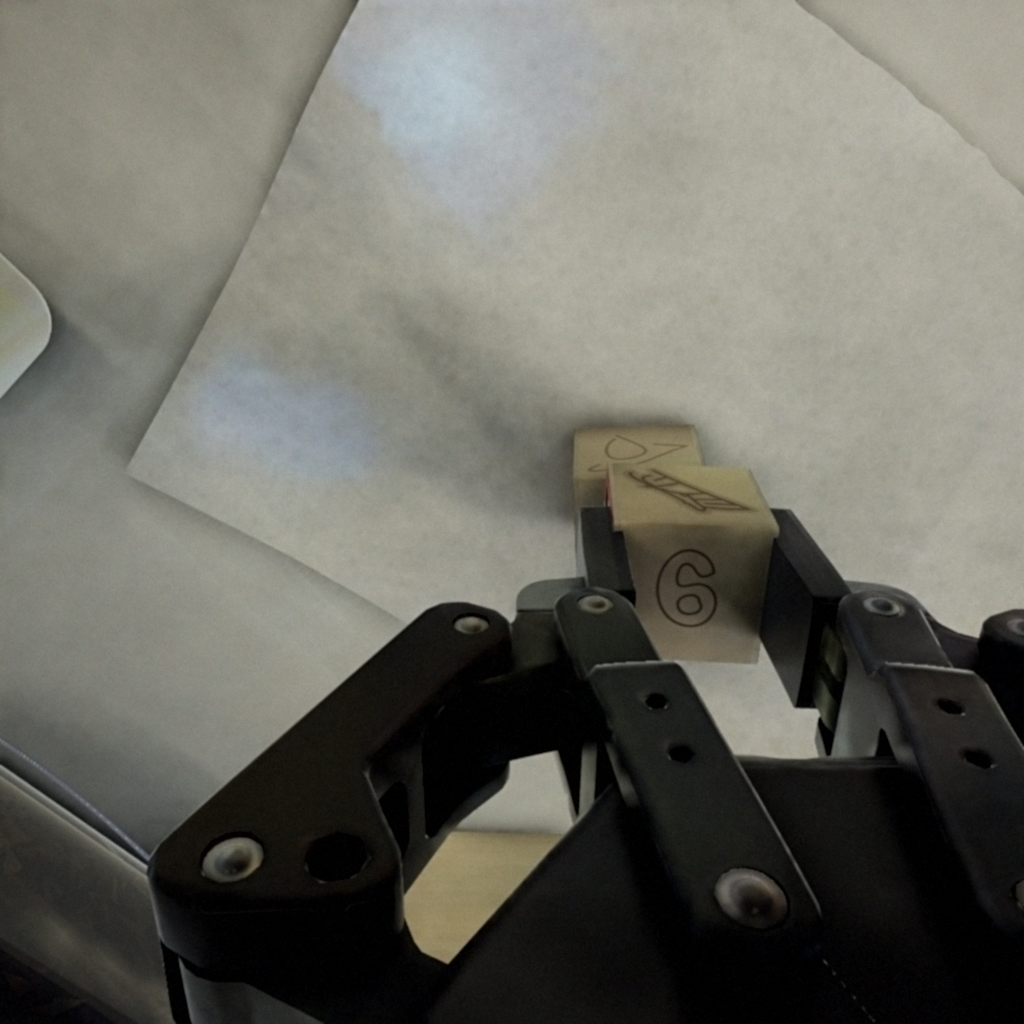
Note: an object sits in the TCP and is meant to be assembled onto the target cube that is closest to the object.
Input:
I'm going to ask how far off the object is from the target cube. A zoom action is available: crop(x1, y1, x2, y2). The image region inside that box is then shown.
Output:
crop(520, 350, 890, 720)
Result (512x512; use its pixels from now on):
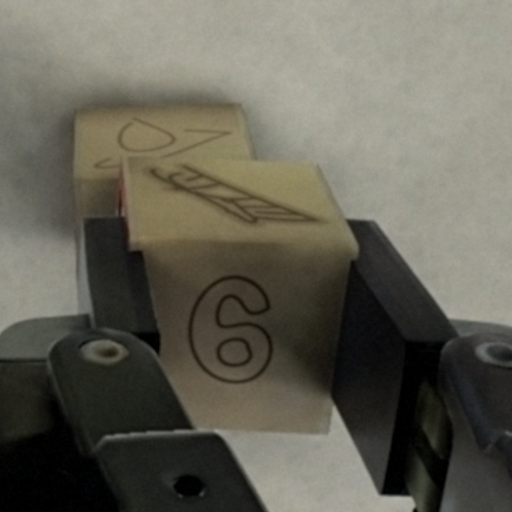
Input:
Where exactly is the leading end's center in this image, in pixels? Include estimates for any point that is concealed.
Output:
[208, 245]
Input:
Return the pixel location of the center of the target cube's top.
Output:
[165, 256]
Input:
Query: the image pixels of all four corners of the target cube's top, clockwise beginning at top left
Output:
[72, 177], [261, 172], [254, 330], [78, 333]
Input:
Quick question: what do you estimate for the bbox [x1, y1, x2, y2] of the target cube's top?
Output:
[72, 172, 261, 333]
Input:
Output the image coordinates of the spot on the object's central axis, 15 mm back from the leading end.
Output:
[219, 289]
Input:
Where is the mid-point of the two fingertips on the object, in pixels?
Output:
[216, 277]
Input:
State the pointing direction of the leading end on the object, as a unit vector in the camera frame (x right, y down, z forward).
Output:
[0.06, -0.42, 0.91]
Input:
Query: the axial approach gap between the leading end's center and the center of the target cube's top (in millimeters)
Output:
6 mm
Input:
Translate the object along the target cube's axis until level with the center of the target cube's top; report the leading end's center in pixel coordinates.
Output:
[205, 228]
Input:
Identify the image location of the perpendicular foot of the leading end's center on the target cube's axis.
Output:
[167, 273]
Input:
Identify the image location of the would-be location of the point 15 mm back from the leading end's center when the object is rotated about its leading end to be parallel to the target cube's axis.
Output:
[217, 295]
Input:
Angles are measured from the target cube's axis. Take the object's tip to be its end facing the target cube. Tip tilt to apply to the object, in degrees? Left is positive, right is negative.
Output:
-1.5°
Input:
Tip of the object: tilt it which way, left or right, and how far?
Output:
1.5° to the right
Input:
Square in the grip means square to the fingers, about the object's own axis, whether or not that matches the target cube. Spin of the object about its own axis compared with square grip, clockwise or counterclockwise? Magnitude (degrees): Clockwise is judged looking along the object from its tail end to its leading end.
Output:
Clockwise, 0.7 deg
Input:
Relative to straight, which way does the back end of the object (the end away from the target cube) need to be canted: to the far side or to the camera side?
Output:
Far side
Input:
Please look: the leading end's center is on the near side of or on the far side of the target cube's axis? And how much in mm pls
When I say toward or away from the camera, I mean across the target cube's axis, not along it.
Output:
Near side, 4 mm
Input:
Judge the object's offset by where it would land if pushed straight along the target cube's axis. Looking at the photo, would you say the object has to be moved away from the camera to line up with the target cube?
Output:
Yes
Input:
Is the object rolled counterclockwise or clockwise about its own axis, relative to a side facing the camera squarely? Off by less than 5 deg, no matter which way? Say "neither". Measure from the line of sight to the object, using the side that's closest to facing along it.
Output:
Clockwise
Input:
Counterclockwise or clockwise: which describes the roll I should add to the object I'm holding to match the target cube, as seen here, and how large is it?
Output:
Counterclockwise, 4.7°.
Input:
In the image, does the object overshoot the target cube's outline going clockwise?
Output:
Yes.
